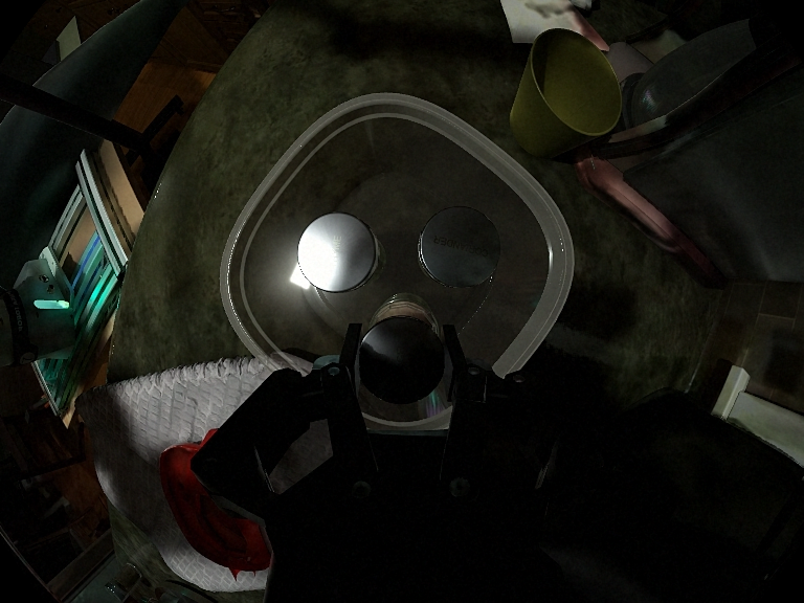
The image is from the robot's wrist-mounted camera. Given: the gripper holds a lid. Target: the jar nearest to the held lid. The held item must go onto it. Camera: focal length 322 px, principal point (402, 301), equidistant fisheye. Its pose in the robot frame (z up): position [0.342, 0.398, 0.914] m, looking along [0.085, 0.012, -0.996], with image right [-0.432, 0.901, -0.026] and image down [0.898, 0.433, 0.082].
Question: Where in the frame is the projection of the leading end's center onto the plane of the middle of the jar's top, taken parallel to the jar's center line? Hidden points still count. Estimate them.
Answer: (401, 355)
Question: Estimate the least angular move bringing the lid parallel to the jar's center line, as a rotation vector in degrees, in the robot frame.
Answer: [-2, 7, 0]
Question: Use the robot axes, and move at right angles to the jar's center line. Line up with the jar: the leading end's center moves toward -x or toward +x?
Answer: -x
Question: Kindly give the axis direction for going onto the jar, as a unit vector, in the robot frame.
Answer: [0.00, 0.00, -1.00]
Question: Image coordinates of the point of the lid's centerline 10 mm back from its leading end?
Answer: (400, 360)
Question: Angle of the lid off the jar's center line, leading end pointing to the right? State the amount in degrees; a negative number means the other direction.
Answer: -1
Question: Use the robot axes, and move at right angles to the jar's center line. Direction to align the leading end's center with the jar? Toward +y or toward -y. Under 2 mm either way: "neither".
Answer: -y
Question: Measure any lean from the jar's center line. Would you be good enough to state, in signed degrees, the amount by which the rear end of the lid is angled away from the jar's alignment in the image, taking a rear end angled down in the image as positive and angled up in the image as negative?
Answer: -7°
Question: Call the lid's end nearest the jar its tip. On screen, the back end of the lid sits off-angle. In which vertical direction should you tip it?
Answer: Down
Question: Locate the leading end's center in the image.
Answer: (401, 357)
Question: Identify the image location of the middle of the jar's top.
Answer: (403, 339)
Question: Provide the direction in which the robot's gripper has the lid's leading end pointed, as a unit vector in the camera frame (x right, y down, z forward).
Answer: [0.01, 0.04, 1.00]
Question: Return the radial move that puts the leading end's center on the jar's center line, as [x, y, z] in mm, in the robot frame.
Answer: [-8.5, -3.1, 0.0]
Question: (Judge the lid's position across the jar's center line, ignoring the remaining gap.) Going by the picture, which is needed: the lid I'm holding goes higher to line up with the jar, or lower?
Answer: higher
